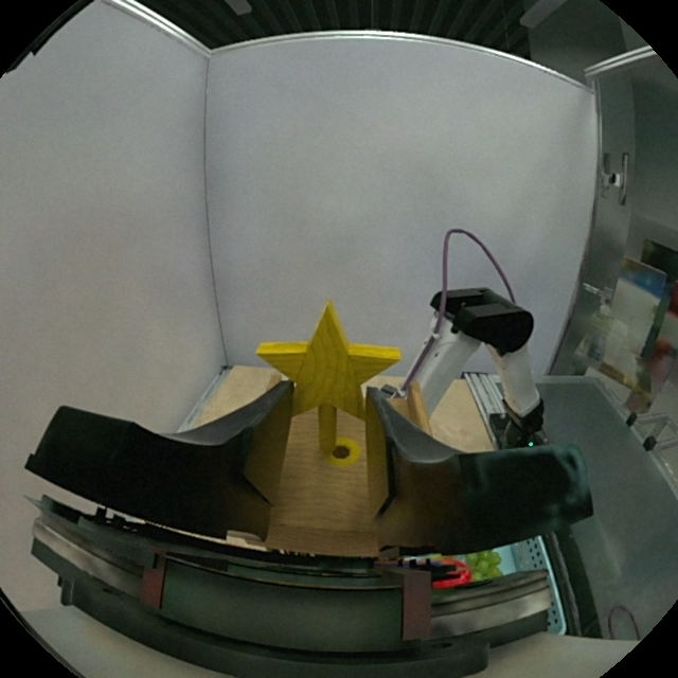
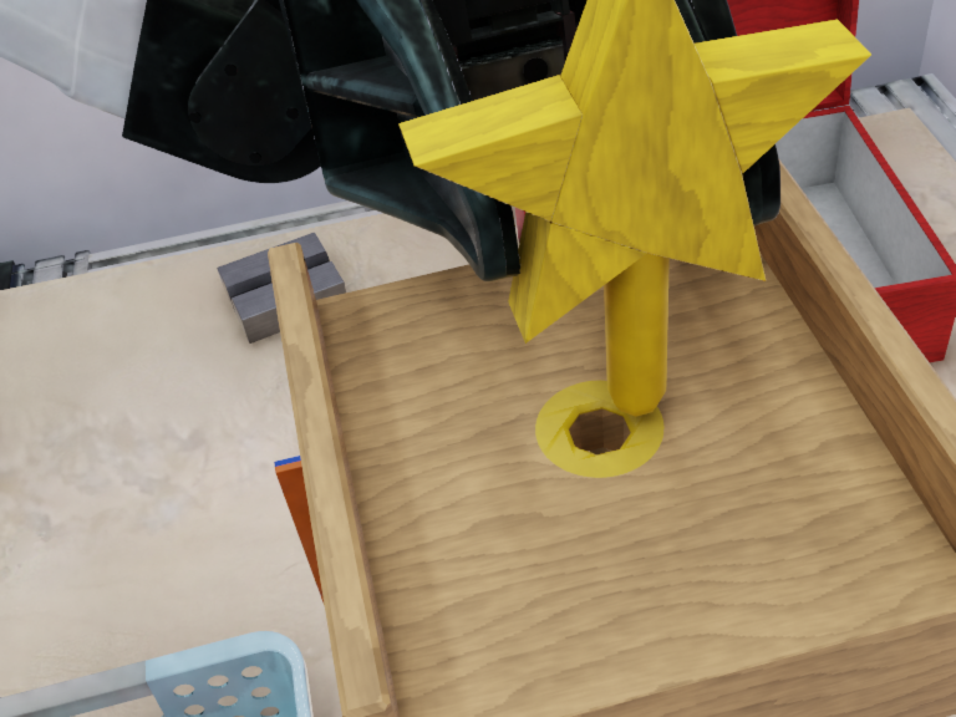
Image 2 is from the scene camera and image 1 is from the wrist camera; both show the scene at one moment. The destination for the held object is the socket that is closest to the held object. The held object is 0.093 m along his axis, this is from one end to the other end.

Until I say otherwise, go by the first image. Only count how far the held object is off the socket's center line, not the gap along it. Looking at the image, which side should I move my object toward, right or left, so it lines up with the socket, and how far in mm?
Right, 8 mm
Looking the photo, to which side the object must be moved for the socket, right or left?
Right
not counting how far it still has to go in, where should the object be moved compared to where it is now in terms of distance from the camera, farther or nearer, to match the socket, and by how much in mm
farther, 1 mm
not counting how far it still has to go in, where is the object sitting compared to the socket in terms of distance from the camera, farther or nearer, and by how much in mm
nearer, 1 mm
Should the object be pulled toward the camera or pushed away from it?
pushed
